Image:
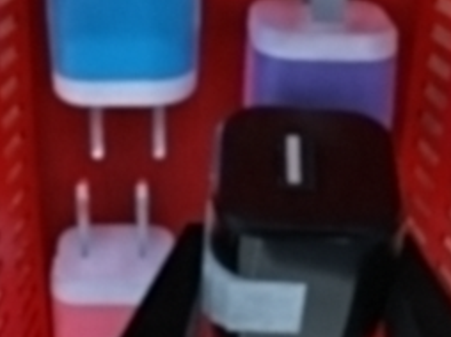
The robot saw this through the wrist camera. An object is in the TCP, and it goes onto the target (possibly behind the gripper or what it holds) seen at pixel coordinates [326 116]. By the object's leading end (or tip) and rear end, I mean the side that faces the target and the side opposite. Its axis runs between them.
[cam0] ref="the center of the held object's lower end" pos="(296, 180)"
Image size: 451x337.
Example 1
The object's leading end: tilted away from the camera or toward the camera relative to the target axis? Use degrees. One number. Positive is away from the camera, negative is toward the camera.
-14.3
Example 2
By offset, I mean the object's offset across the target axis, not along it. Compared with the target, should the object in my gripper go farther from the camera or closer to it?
It should go closer to the camera.
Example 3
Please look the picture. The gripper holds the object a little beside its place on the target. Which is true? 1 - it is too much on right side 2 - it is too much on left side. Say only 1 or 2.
2
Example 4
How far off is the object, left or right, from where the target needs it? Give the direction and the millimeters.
8.6 mm left
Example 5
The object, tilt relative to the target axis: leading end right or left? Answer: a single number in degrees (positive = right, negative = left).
8.5
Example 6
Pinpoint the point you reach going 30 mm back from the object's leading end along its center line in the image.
(300, 303)
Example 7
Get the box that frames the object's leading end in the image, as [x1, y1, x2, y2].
[228, 97, 374, 251]
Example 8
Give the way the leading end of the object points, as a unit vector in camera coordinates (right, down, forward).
[0.00, -0.75, 0.66]
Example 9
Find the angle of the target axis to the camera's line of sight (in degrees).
24.0°
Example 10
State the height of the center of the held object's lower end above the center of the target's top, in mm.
6.5 mm
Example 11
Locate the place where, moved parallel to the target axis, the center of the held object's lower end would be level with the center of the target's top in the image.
(293, 165)
